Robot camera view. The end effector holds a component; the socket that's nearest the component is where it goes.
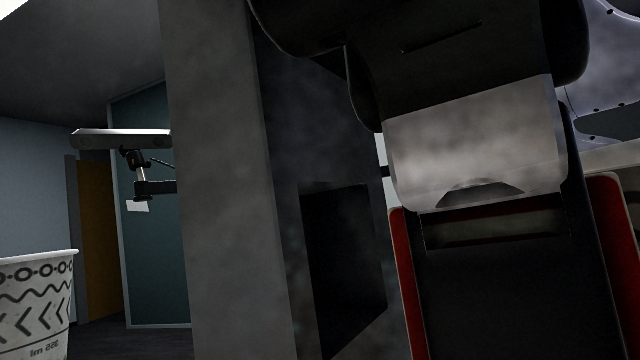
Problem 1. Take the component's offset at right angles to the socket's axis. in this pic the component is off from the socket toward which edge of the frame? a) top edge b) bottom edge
b
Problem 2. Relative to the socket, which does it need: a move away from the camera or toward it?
toward
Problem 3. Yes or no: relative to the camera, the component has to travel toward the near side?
Yes
